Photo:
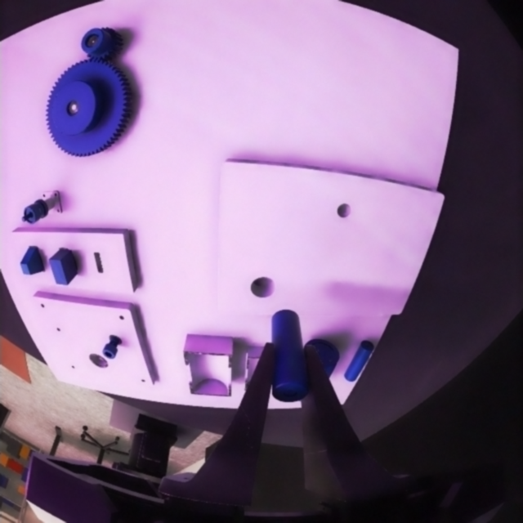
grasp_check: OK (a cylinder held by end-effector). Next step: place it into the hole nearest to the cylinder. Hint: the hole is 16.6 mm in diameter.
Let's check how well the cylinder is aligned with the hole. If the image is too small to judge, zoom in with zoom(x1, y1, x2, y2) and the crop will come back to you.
zoom(170, 240, 360, 430)
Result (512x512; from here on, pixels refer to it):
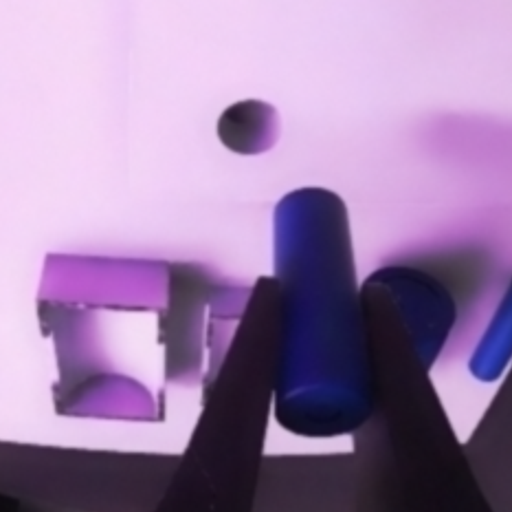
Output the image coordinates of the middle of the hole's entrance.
(251, 128)
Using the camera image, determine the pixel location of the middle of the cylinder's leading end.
(310, 215)
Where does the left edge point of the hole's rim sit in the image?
(217, 132)
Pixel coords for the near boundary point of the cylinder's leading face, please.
(307, 185)
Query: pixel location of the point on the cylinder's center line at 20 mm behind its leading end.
(315, 284)
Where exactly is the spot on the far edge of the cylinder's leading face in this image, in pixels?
(313, 242)
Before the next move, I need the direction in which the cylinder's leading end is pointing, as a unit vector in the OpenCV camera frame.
[0.02, -0.47, 0.88]
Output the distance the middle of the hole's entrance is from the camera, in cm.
18.0 cm
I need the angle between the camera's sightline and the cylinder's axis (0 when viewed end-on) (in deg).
40.6°
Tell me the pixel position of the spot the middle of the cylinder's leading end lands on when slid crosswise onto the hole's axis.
(260, 231)
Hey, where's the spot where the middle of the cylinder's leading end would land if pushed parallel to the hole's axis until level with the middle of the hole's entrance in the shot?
(292, 113)
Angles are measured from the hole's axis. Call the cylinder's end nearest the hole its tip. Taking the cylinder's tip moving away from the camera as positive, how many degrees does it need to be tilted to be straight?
-2.5°
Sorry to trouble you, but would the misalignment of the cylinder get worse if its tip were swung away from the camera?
Yes
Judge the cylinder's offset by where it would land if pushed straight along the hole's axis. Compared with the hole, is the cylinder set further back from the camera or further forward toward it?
Further forward
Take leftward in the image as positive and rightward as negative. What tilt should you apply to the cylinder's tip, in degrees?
3.9°
